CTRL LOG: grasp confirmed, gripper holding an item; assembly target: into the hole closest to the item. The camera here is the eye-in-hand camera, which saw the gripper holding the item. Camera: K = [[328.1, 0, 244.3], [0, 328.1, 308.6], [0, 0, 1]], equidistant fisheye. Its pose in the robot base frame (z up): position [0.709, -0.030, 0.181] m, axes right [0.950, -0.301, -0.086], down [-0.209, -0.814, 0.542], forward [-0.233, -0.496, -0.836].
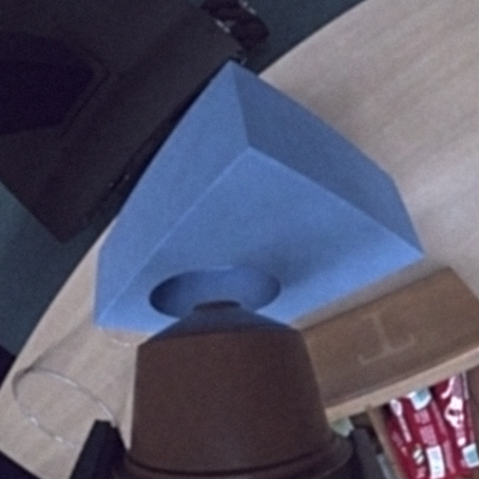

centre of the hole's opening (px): [215, 298]
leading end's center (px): [216, 305]
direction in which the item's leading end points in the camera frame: [-0.10, -0.98, 0.16]
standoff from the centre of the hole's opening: 14.5 mm
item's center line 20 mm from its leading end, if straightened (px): [225, 390]
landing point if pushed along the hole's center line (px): [211, 251]
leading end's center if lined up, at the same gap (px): [219, 340]

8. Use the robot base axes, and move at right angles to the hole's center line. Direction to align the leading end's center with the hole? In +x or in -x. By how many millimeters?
10.5 mm -x

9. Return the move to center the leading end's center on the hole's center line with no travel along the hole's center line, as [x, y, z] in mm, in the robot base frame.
[-10.5, -22.6, -18.0]

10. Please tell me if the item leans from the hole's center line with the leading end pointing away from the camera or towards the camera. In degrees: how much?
11° towards

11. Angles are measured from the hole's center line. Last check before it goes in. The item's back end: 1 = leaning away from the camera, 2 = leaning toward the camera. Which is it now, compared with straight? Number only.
1

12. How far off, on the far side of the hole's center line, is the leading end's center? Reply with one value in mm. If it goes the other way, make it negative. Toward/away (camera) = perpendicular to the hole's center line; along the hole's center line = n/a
-30.8

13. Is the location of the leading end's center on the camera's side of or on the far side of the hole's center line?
camera's side

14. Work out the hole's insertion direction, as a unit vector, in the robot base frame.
[0.00, 0.62, -0.78]

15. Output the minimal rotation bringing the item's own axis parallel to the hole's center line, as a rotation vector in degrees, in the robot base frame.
[-10, 3, 3]
